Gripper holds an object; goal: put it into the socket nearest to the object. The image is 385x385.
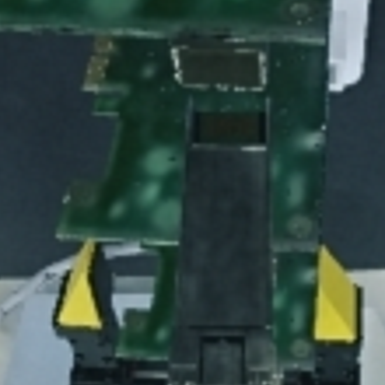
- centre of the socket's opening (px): (219, 68)
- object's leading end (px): (230, 107)
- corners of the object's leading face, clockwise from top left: (187, 91), (272, 92), (271, 122), (190, 121)
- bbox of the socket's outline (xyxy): [175, 48, 262, 88]
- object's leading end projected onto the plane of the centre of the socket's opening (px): (235, 70)
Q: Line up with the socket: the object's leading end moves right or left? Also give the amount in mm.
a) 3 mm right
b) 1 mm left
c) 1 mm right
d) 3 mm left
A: d
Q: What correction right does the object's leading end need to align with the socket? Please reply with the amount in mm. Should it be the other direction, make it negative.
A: -3
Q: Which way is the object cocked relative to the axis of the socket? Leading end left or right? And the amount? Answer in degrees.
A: left, 5°
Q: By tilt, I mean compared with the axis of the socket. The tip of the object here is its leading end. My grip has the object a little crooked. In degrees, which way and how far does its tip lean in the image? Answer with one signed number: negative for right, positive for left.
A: 5°
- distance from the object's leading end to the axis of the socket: 3 mm
